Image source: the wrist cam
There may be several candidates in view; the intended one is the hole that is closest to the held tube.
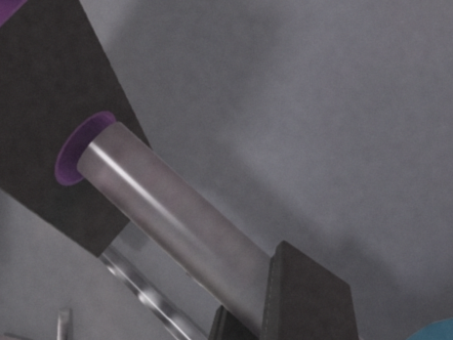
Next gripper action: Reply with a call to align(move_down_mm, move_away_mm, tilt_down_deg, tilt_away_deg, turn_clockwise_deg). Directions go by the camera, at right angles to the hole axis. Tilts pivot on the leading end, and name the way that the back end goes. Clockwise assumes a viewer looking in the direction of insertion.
align(3.1, 2.6, -4, -11, 0)
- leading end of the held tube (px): x=96, y=143
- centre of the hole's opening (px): x=87, y=149
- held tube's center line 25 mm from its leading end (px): x=154, y=197
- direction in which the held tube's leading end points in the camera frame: [-0.74, -0.65, 0.16]
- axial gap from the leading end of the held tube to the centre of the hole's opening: 2.7 mm
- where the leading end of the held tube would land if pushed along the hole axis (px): x=90, y=139
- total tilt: 12 deg
